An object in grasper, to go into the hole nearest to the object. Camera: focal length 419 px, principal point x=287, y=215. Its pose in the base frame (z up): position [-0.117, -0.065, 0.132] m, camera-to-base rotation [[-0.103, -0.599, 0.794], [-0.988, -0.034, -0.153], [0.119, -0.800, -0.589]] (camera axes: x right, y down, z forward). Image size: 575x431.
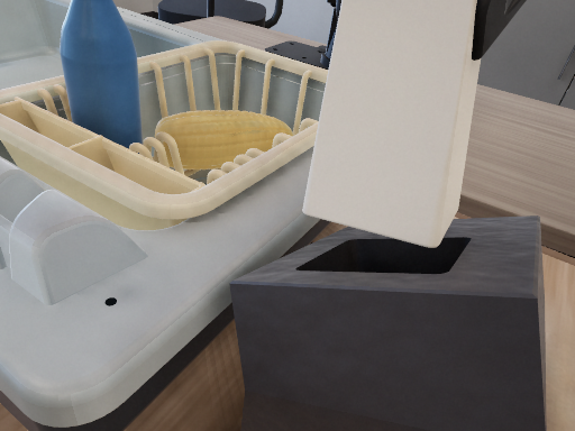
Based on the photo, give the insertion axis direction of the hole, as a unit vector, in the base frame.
[-0.51, -0.17, -0.84]
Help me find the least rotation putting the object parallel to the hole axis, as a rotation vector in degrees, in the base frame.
[-9, 18, 2]
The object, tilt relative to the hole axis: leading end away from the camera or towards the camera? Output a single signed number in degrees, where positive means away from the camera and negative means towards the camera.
14
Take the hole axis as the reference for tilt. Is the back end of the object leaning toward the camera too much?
Yes
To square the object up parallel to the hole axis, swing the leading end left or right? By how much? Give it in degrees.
14° right
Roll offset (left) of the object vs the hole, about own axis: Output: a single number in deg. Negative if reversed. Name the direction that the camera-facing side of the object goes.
-2
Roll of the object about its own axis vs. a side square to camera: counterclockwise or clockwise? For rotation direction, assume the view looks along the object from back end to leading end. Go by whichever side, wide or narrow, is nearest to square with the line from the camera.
Clockwise
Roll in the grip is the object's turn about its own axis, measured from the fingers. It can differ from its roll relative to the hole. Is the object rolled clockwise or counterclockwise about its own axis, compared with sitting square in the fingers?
Counterclockwise
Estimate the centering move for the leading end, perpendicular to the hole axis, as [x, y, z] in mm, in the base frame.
[0.3, 0.0, -0.2]
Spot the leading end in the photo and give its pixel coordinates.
x=383, y=213
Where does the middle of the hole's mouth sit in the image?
x=387, y=252
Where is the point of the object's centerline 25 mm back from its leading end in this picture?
x=398, y=125
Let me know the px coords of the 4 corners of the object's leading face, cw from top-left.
x=298, y=217, x=347, y=184, x=458, y=209, x=435, y=255
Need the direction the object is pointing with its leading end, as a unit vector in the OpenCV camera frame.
[-0.07, 0.92, 0.39]
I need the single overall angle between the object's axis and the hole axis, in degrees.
20
